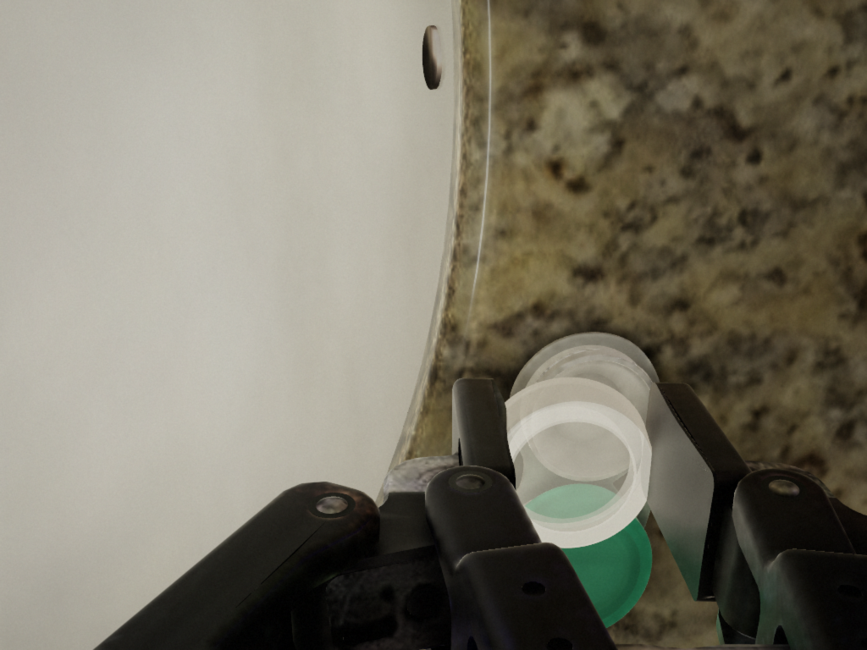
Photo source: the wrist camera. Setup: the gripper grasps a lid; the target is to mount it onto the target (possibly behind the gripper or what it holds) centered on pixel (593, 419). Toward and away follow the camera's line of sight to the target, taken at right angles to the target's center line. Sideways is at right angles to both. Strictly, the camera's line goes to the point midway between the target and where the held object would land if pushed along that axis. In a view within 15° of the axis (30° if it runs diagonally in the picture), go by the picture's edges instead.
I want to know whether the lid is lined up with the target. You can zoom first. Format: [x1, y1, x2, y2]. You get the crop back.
[360, 270, 740, 650]
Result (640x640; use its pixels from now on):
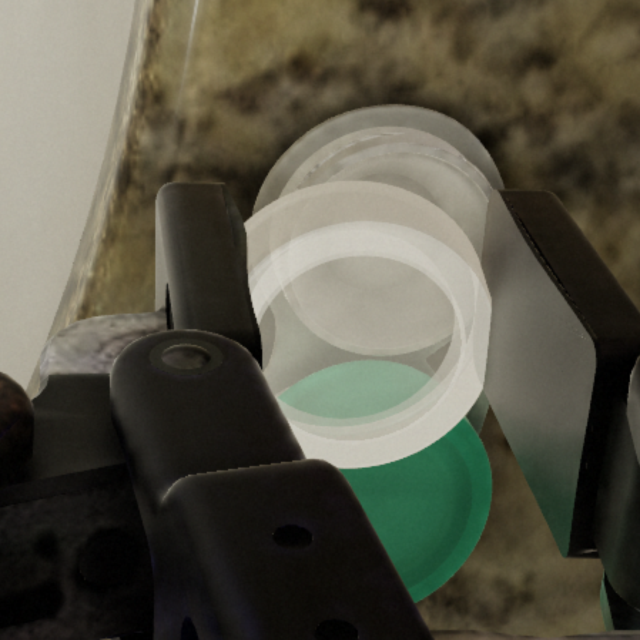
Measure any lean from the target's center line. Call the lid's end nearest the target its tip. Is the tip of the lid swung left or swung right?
It's swung right.
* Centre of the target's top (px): (394,252)
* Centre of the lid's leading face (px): (343,311)
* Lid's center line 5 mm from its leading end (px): (351,332)
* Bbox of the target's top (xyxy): [279, 143, 505, 357]
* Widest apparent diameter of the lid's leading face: 287 px
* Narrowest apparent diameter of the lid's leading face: 252 px
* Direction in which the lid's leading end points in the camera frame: [-0.03, -0.34, 0.94]
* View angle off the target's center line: 29 deg
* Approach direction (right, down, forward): [-0.11, -0.31, 0.94]
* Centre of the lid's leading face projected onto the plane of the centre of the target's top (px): (325,278)
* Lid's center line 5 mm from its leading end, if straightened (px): (355,331)
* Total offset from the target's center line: 8.5 mm
